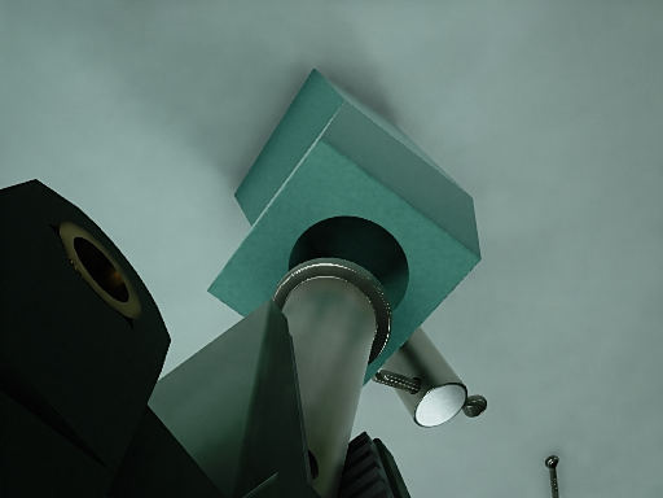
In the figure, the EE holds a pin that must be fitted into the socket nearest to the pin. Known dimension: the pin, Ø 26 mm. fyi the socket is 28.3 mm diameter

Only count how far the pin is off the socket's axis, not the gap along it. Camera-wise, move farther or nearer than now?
Nearer

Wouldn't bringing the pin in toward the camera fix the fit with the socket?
Yes

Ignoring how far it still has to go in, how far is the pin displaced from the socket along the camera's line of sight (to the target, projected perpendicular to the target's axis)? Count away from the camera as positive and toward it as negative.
+2.5 mm

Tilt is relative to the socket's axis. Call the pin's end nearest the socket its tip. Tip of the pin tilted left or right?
Right

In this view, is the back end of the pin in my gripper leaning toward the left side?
Yes

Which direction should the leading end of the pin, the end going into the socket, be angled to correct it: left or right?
left

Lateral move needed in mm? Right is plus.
0.9 mm

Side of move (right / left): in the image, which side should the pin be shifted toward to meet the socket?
Right

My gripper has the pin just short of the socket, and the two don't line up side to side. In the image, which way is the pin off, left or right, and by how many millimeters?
Left, 0.9 mm
